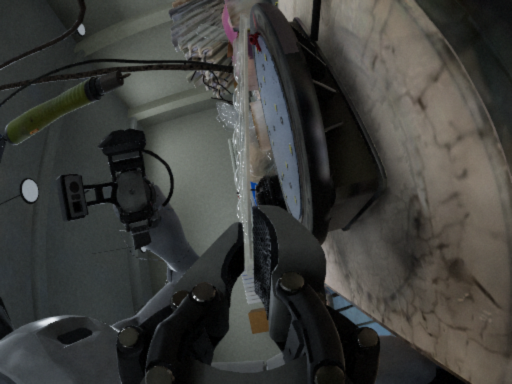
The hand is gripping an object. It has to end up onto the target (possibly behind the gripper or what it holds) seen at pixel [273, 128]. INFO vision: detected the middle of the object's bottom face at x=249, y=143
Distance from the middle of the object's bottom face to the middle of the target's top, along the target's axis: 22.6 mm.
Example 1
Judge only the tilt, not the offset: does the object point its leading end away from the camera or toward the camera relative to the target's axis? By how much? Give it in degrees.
0°
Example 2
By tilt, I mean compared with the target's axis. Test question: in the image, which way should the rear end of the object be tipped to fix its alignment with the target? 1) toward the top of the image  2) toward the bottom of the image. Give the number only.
2
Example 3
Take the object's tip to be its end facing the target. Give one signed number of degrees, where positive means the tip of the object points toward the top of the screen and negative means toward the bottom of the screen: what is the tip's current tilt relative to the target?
-11
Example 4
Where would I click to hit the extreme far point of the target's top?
x=267, y=131
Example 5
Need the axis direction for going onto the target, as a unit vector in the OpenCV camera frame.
[0.98, -0.22, -0.02]
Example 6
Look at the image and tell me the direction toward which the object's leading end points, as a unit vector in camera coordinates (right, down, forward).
[1.00, -0.02, 0.02]
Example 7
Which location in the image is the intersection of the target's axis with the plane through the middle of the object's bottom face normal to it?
x=247, y=134
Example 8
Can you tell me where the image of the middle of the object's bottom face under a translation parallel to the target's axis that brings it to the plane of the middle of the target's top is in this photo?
x=277, y=137
